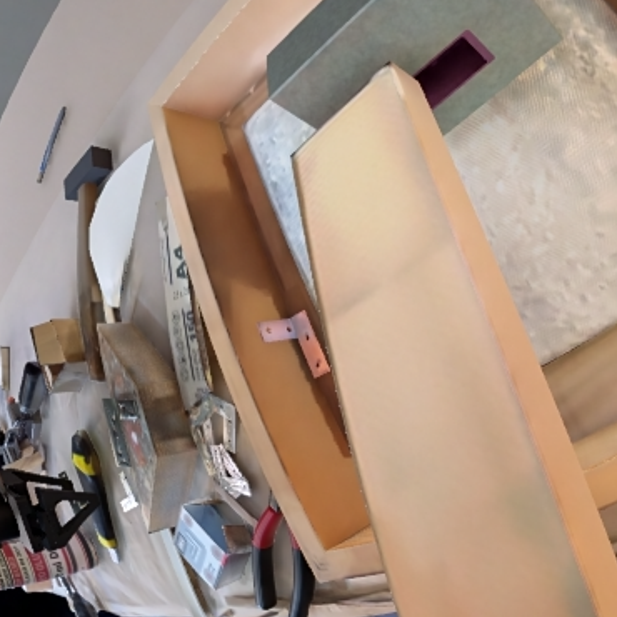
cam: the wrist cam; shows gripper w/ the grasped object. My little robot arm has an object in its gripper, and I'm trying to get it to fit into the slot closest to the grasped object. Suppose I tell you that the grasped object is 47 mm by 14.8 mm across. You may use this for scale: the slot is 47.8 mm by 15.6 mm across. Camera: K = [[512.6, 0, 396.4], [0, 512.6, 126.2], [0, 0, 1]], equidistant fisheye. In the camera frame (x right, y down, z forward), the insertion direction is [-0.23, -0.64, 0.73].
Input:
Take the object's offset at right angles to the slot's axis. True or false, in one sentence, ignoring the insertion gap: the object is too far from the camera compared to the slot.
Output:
False, it is not too far from the camera.
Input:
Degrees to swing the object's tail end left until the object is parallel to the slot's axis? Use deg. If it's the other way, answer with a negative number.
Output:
1
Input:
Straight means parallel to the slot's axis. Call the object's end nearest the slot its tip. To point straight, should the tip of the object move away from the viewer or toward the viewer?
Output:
away
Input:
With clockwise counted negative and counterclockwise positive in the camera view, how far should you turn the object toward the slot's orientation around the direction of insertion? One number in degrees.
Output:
-2°
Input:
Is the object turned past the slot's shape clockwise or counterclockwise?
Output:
counterclockwise
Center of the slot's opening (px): (423, 93)
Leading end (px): (352, 119)
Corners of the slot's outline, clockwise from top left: (359, 124), (462, 36), (487, 61), (388, 144)
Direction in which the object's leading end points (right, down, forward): [-0.26, -0.67, 0.70]
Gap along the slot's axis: 1.04 cm
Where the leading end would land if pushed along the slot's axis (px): (347, 100)
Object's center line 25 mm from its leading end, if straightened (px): (366, 174)
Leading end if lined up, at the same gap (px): (431, 111)
